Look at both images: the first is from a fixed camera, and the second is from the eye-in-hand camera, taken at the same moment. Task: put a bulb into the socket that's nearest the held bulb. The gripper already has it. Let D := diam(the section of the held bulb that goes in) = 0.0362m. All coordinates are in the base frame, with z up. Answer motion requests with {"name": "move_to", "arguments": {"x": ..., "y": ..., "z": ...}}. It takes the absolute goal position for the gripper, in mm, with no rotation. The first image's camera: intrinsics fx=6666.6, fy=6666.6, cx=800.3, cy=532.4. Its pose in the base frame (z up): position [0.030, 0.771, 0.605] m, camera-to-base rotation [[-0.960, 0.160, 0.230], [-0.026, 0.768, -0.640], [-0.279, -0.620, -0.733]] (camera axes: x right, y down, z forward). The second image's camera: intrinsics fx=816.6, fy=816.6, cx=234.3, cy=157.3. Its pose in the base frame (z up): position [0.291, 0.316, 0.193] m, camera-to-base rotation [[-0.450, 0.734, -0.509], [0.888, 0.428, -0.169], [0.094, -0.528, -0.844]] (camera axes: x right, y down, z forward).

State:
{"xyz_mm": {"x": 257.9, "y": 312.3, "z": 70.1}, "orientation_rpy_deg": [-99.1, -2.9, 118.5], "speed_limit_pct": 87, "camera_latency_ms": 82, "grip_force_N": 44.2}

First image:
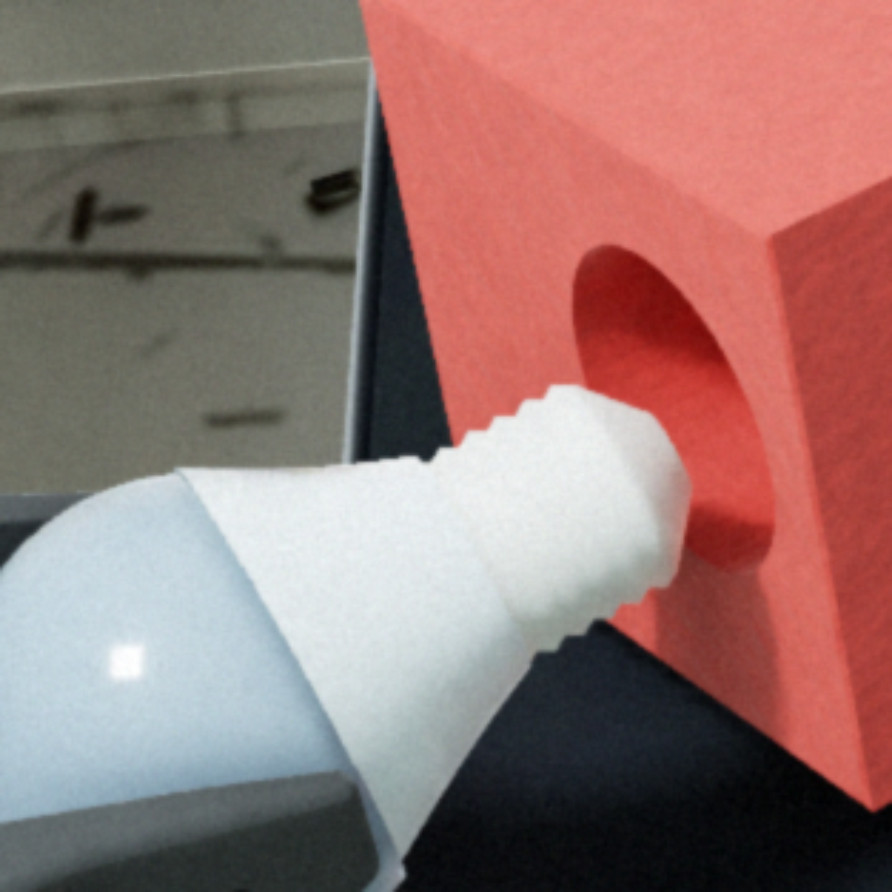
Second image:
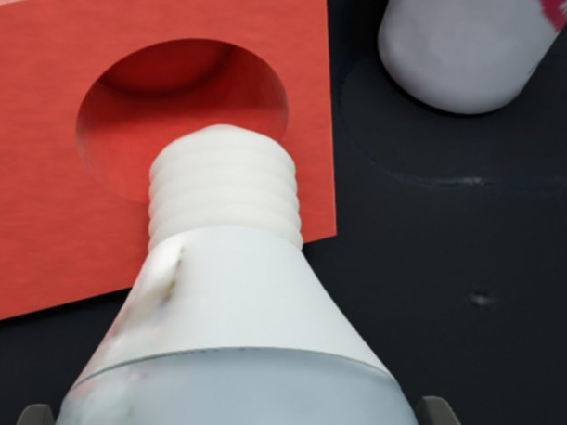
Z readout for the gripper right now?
70.1
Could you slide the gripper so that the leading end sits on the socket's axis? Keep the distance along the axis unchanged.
{"name": "move_to", "arguments": {"x": 261.7, "y": 307.6, "z": 70.0}}
